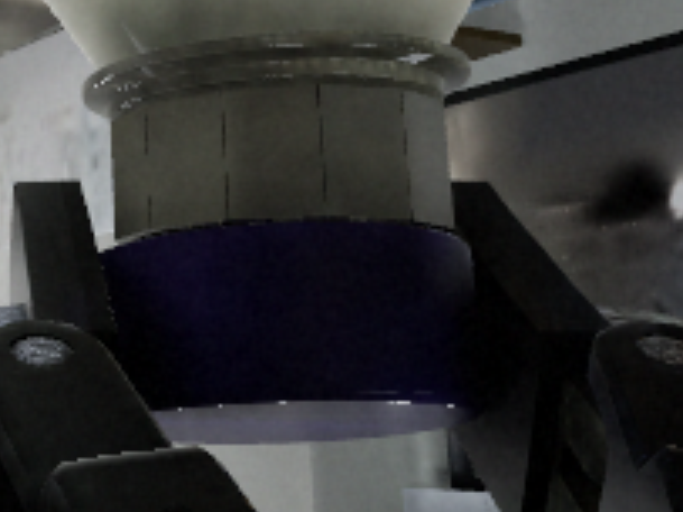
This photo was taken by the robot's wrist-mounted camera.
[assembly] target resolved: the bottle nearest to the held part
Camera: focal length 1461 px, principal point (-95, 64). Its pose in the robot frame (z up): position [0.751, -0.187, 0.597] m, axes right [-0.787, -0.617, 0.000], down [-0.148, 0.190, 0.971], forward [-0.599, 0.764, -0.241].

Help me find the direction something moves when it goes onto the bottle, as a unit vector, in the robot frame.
[0.00, 0.00, -1.00]
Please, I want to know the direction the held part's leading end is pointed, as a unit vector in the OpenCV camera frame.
[0.00, -0.94, 0.34]
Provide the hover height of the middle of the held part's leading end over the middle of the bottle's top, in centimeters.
0.23
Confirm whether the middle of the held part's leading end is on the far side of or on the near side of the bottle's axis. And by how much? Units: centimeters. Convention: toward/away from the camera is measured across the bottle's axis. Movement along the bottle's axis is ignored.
Can't tell exactly from this view: somewhere between 0.60 cm to the near side and 0.70 cm to the far side. A closer look or another angle would help.
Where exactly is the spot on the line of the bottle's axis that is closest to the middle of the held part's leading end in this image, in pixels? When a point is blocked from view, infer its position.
(282, 262)
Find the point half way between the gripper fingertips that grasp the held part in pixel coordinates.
(241, 255)
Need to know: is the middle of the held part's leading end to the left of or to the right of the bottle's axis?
left
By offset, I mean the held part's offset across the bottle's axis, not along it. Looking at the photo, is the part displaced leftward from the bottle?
Yes
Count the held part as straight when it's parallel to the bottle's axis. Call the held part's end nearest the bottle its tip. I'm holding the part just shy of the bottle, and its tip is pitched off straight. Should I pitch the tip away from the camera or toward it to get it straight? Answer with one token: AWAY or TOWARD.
TOWARD
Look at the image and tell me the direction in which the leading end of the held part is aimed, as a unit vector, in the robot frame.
[-0.07, 0.08, -0.99]
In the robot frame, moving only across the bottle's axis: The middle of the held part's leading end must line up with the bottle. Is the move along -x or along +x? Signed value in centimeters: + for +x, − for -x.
-0.15
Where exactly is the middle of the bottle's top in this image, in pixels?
(281, 241)
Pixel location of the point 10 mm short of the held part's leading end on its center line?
(273, 357)
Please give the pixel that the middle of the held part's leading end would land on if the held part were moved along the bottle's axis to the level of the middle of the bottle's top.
(264, 241)
